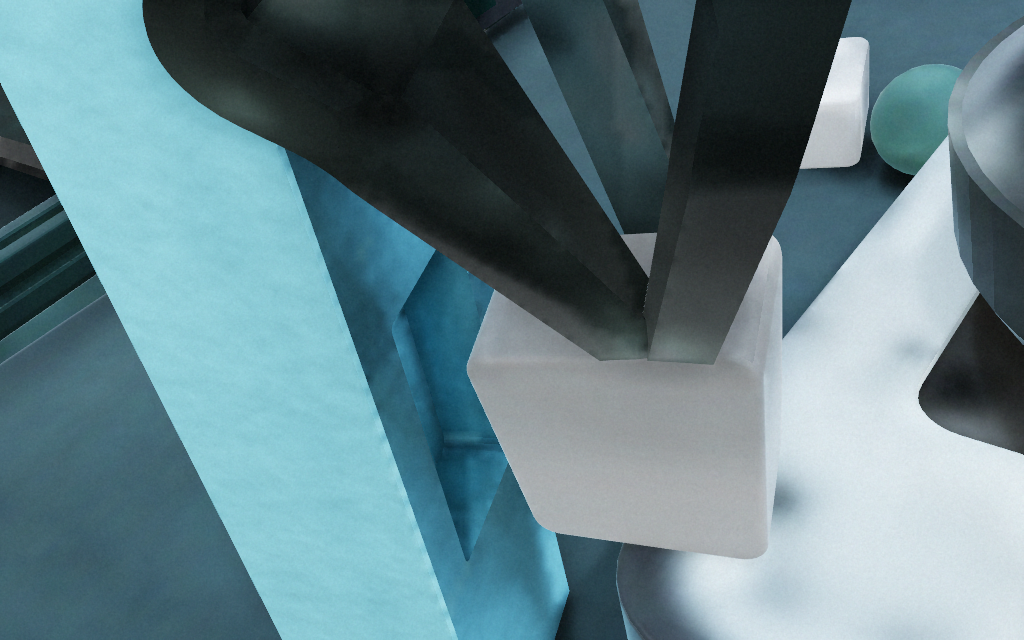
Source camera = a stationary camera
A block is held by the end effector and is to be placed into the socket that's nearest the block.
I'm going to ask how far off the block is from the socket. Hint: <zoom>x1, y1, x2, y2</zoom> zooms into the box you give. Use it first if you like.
<zoom>340, 60, 920, 640</zoom>
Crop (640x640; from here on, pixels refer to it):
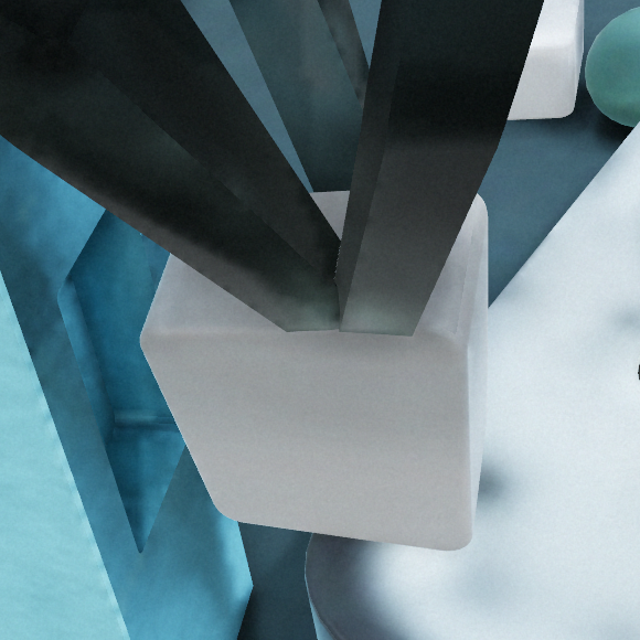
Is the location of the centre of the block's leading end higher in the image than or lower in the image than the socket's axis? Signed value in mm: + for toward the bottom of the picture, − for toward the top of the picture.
-1.2
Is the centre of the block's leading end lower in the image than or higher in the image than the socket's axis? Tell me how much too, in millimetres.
1.2 mm higher
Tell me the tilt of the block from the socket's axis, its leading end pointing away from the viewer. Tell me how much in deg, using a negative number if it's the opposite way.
2.0
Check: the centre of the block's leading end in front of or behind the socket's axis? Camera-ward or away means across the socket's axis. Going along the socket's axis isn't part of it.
behind
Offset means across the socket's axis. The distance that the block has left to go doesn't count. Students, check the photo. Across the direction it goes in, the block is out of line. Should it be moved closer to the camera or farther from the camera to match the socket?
Closer
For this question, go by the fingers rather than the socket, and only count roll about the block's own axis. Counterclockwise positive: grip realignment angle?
-8.6°
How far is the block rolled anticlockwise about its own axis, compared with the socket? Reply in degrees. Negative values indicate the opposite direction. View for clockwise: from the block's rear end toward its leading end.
10.1
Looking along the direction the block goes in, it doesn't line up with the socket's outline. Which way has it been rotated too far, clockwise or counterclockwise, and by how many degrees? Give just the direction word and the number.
counterclockwise 10.1
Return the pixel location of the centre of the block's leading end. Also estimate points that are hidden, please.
[200, 366]
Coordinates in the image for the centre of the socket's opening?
[132, 371]
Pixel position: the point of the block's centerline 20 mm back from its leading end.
[351, 373]
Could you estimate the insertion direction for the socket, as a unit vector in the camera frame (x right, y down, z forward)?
[-0.94, -0.03, 0.34]
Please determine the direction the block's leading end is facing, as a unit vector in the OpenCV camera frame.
[-0.93, -0.02, 0.37]
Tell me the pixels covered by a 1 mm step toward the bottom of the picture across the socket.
7.7
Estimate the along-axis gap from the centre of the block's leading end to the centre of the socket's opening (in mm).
8.5
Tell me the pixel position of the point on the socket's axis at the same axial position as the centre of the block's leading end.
[194, 375]
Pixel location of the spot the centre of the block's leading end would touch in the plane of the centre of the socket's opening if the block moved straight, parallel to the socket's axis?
[140, 362]
